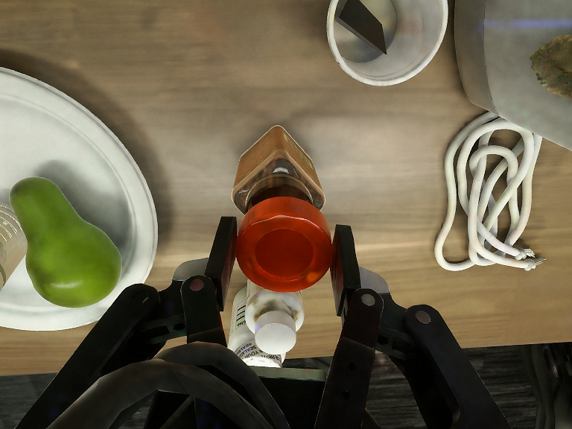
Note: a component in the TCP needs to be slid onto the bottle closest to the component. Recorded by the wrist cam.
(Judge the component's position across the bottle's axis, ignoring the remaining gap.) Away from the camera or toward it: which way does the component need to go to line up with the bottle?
toward
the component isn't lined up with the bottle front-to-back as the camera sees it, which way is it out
back, away from the camera
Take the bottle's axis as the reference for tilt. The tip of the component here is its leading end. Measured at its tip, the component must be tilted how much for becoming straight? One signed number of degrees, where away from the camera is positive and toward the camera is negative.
+3°
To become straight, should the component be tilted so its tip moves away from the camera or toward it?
It should be tilted so its tip moves away from the camera.
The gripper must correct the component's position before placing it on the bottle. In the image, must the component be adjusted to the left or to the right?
To the left
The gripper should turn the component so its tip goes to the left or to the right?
So the tip goes to the left.
